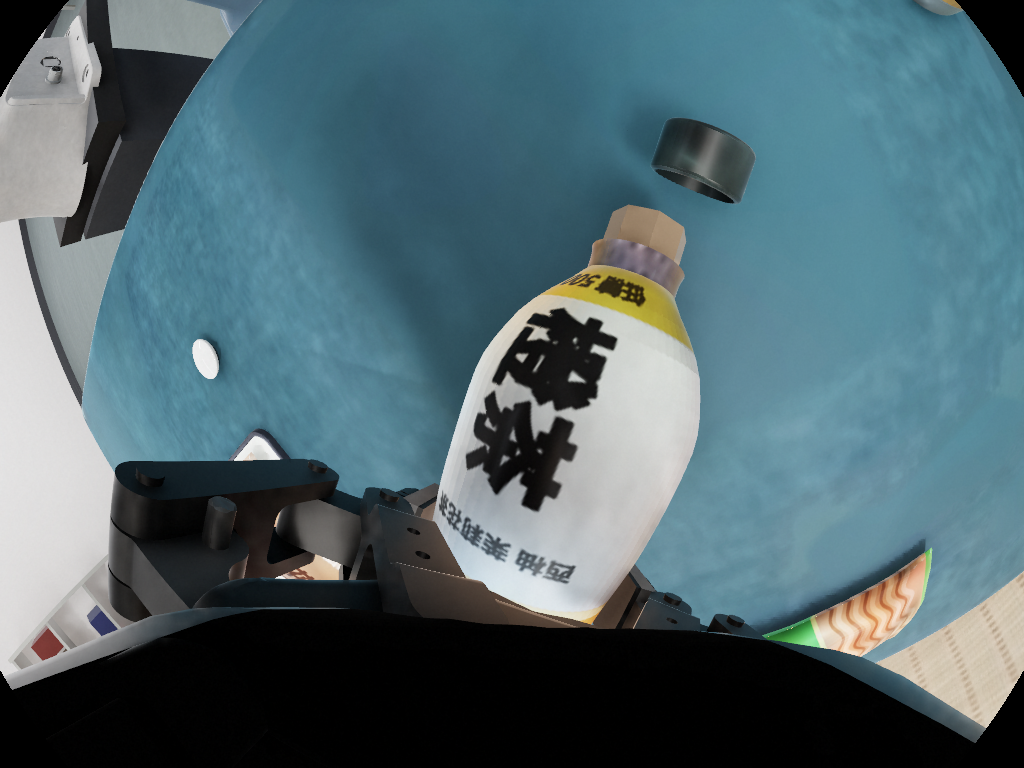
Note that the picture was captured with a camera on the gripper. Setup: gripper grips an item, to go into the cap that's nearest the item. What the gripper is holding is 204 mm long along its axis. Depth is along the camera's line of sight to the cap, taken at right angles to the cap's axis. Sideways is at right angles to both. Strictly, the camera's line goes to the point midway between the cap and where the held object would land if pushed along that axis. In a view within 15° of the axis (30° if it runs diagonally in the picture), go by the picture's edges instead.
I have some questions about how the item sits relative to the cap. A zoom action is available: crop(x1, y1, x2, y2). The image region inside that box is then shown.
crop(420, 0, 900, 480)
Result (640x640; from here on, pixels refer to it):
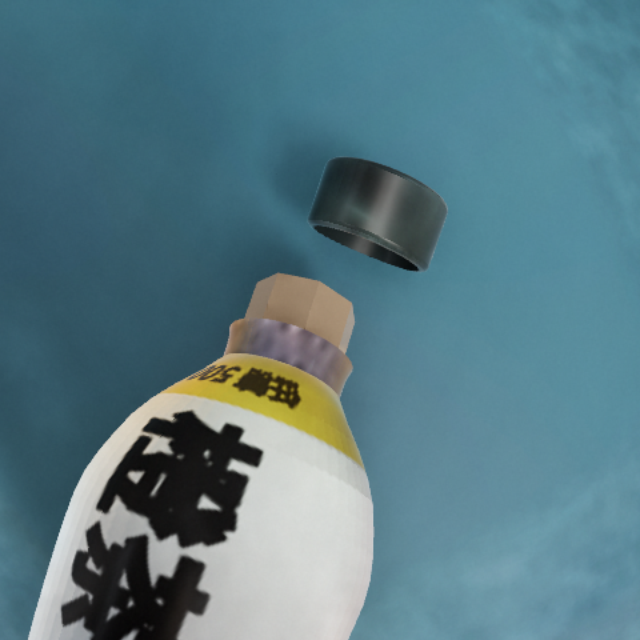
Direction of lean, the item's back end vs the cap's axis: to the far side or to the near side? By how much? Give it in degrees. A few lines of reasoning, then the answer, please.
If it were straight, the item would be seen about 90° from end-on
It's seen about 65° from end-on
Its back end leans 90 - 65 = 25° to the near side, so its leading end points to the far side
So: Near side, 25°
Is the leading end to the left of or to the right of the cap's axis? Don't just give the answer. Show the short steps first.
Leading end at [306, 301], cap at [366, 247]
Gap along the axis ≈ 17.4 mm
Pushed straight in, it lands at [331, 233]
Its miss has a component of 38.0 px left
Scale that way ≈ 4.39 px/mm
Offset = 38.0 / 4.39 = 8.7 mm
So: Left
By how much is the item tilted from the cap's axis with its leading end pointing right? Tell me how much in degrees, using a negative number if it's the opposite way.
-3
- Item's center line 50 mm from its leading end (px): [236, 503]
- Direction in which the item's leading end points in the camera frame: [0.36, -0.93, -0.05]
